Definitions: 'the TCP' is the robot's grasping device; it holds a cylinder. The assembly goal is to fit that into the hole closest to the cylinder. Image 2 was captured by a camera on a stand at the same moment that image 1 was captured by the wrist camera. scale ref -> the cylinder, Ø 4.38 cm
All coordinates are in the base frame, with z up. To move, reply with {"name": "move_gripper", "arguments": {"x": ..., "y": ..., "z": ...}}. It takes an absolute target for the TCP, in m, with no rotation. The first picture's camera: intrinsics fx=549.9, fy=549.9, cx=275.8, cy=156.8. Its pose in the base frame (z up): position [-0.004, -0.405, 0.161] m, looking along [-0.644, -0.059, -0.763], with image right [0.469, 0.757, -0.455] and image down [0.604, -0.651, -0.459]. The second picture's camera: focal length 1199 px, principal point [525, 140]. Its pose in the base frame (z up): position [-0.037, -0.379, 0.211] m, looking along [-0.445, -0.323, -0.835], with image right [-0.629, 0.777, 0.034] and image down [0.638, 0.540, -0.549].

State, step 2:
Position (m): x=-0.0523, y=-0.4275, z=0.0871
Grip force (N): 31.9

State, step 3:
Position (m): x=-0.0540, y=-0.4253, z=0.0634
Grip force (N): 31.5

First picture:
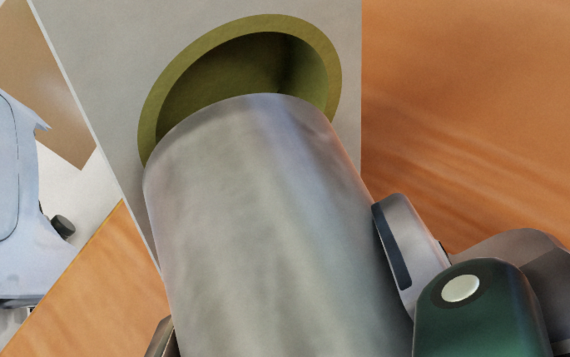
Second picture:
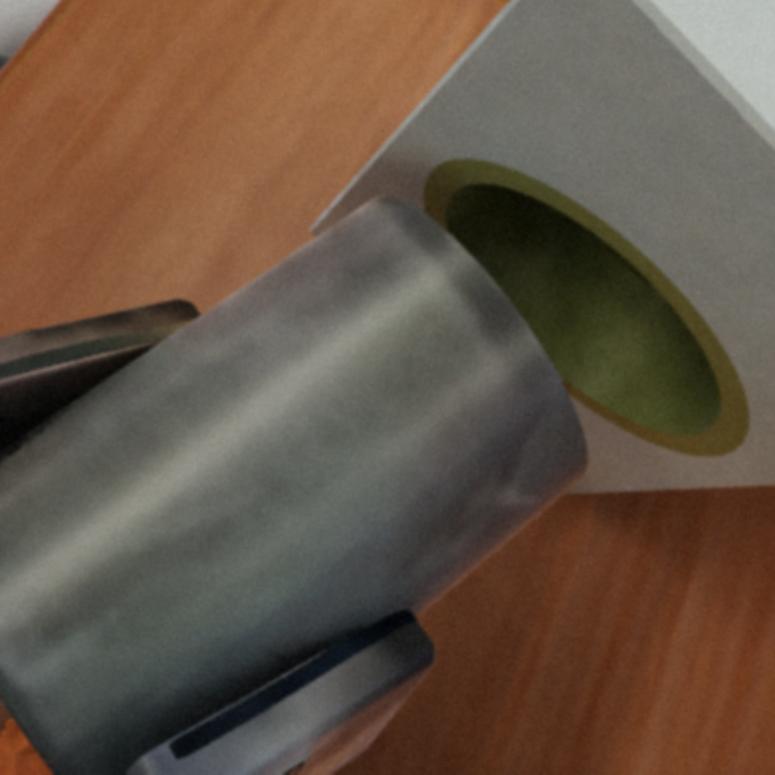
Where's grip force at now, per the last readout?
31.5 N

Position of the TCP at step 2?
x=-0.0523, y=-0.4275, z=0.0871

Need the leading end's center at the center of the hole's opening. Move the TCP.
{"name": "move_gripper", "arguments": {"x": -0.0655, "y": -0.4174, "z": 0.0632}}
